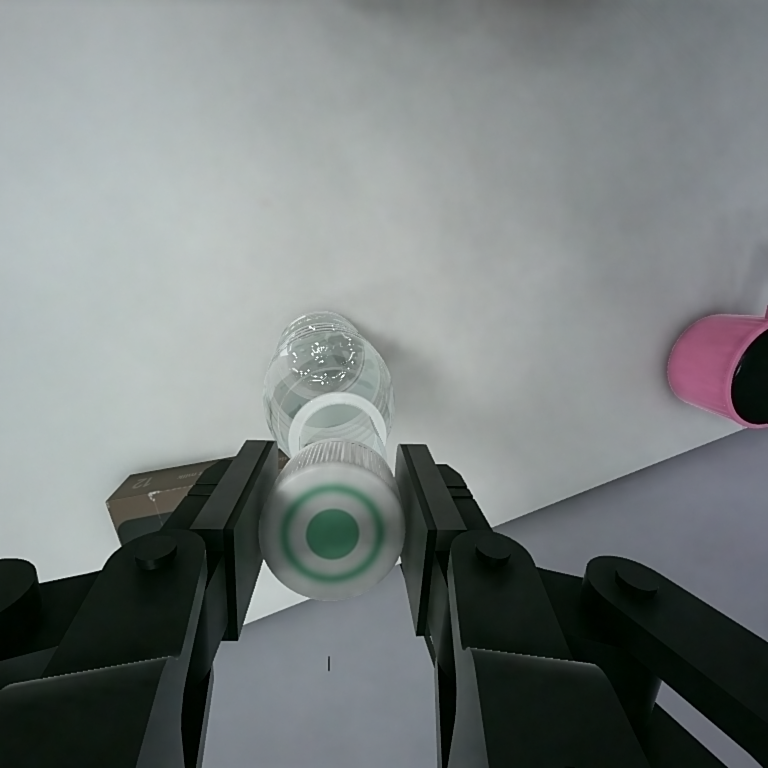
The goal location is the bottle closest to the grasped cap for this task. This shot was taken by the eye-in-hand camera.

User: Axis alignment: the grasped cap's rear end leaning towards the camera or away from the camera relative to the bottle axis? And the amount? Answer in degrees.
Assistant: Towards, 10°
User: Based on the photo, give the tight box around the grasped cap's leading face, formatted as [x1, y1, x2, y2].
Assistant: [276, 437, 396, 552]
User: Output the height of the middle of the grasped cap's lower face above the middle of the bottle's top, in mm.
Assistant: 13.9 mm
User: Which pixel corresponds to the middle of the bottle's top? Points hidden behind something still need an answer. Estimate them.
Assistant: (344, 464)
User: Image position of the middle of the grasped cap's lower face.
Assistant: (337, 496)
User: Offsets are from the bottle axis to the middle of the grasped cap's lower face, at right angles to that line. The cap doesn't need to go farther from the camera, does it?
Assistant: No, it doesn't.
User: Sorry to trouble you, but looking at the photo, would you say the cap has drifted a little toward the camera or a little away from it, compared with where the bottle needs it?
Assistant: away
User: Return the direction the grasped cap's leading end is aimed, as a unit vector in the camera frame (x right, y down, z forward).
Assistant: [-0.08, -0.11, 0.99]
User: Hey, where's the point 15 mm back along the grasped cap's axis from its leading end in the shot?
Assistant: (334, 523)
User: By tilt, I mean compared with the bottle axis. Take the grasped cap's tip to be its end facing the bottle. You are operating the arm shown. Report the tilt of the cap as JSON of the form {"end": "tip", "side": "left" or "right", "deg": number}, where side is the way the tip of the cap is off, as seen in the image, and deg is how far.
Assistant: {"end": "tip", "side": "right", "deg": 6}
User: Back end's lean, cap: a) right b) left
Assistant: b
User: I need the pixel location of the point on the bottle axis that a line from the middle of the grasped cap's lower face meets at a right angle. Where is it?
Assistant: (349, 490)
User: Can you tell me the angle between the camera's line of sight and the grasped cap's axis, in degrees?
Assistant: 22°
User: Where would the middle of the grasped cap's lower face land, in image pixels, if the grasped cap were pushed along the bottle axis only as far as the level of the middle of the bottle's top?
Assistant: (333, 470)
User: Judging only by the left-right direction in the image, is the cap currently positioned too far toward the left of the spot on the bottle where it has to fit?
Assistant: Yes
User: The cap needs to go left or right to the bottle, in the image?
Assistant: Right
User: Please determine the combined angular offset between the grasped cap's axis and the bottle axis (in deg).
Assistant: 11°
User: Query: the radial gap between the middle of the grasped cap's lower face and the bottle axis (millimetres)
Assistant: 3.4 mm
